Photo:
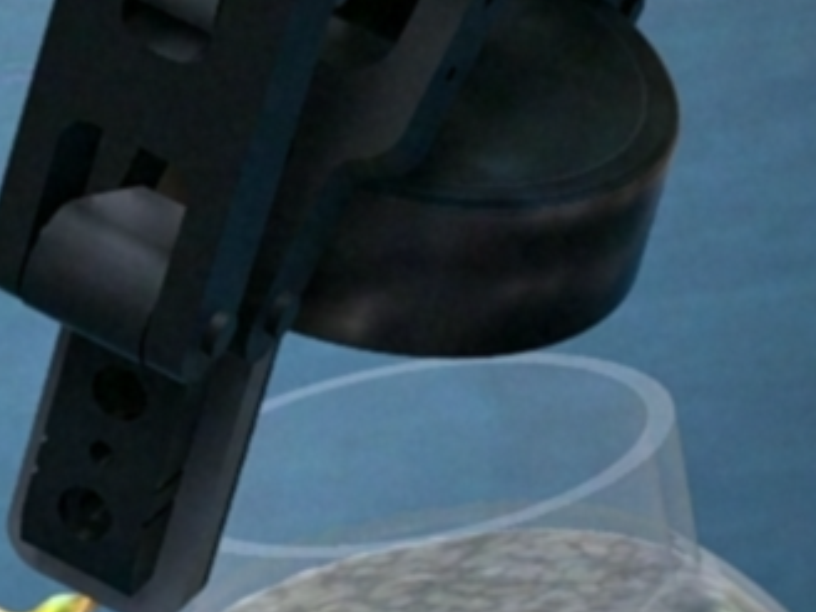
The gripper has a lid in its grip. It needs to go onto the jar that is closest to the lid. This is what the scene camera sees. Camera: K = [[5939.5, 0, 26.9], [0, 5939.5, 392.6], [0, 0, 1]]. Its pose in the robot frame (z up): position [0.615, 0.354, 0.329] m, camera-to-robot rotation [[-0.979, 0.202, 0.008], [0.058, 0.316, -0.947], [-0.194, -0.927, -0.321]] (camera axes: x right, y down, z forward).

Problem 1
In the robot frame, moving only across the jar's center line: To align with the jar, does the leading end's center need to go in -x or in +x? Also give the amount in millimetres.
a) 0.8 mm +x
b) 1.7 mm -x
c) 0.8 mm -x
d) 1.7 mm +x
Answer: c
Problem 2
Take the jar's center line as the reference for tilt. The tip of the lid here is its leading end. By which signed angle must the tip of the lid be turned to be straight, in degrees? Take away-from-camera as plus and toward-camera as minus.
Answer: -16°
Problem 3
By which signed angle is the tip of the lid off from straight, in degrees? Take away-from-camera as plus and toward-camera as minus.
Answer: +16°
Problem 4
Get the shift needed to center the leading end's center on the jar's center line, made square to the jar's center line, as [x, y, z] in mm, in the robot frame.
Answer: [-0.8, 0.0, 0.0]
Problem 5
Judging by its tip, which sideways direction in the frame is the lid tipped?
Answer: Left
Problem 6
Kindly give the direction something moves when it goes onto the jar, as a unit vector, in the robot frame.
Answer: [0.00, 0.00, -1.00]
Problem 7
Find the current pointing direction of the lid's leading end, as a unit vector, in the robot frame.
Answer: [0.37, -0.27, -0.89]
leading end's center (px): (353, 193)
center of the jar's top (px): (409, 451)
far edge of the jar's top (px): (392, 364)
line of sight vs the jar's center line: 70°
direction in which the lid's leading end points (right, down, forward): [-0.21, 0.81, 0.54]
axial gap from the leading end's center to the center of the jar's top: 31.3 mm
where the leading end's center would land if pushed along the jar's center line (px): (402, 452)
